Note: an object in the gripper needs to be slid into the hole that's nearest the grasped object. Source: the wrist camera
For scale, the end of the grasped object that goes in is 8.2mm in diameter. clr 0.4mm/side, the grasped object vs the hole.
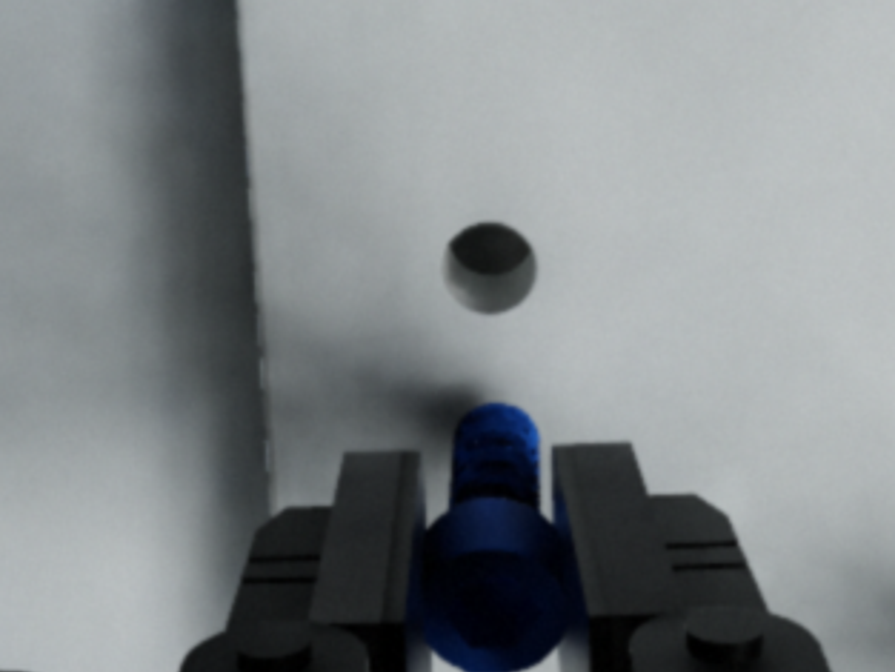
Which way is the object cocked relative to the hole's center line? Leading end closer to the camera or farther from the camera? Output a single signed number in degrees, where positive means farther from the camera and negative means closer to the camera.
-10

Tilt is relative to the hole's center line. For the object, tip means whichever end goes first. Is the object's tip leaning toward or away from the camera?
It's leaning toward the camera.
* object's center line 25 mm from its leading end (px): (492, 591)
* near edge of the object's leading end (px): (498, 401)
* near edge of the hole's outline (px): (490, 223)
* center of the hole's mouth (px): (488, 268)

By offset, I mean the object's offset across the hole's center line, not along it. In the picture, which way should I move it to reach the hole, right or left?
left

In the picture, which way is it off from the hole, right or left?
right
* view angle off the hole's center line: 15 degrees
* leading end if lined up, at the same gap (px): (487, 279)
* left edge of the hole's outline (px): (441, 266)
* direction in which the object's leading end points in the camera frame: [0.06, -0.40, 0.91]
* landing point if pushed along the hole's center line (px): (496, 425)

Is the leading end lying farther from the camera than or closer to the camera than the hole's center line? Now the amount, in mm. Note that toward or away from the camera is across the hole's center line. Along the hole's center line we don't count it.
farther, 16 mm

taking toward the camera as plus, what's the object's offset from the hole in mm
-16 mm
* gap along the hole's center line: 4 mm
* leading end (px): (496, 438)
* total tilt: 10 degrees
